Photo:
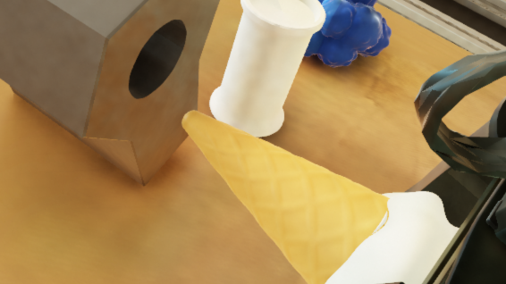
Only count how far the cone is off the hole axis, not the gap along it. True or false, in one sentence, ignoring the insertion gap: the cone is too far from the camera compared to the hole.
True, it is too far from the camera.
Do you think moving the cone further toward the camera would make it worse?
No
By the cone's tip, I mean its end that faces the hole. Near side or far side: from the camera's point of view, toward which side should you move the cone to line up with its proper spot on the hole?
Near side
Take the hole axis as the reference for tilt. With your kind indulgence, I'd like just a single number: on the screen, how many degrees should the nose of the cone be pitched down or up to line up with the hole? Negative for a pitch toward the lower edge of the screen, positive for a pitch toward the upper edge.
-5°
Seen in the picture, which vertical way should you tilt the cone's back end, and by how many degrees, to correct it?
Up, 5°
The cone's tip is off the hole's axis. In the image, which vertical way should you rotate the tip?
Down
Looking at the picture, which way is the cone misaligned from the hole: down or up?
Down
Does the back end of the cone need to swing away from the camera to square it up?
No
